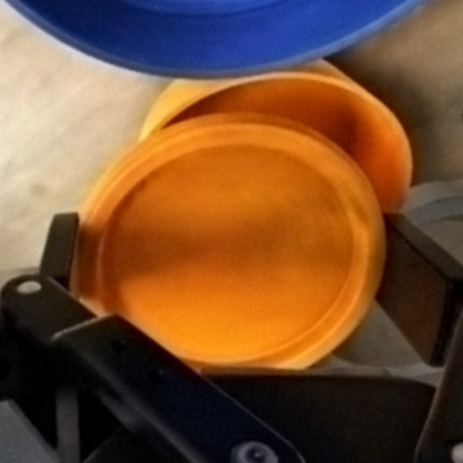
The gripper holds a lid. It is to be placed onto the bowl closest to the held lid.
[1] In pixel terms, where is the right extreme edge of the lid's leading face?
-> (380, 220)
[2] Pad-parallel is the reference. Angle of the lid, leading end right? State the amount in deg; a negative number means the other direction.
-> 0
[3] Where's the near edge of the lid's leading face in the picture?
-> (186, 116)
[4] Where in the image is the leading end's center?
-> (225, 257)
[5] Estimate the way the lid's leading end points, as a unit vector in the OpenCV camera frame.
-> [0.03, -0.39, 0.92]
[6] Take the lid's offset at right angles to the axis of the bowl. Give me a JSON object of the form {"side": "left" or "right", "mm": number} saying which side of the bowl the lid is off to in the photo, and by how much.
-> {"side": "left", "mm": 13.3}
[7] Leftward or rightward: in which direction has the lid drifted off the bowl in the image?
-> Leftward
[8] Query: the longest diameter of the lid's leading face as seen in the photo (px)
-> 310
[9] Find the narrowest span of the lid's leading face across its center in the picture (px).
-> 262
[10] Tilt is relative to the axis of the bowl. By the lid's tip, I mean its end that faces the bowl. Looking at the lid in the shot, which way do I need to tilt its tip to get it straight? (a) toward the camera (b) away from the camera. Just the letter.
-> a
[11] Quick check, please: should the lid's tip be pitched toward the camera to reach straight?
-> Yes
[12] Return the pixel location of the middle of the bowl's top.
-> (263, 196)
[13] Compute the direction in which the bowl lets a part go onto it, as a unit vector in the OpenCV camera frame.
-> [0.04, -0.62, 0.78]
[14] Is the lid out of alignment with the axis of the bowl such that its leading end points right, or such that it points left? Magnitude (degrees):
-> 6 degrees left
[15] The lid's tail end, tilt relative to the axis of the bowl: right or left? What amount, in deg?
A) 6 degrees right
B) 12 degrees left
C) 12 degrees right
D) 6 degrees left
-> A
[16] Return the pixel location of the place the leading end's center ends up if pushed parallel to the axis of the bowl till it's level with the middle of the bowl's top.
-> (218, 217)
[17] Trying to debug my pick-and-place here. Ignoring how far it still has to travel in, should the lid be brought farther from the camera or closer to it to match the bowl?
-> Closer
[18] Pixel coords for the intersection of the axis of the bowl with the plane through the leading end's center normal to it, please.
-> (275, 236)
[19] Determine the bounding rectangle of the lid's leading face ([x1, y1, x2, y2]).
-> [74, 112, 381, 377]
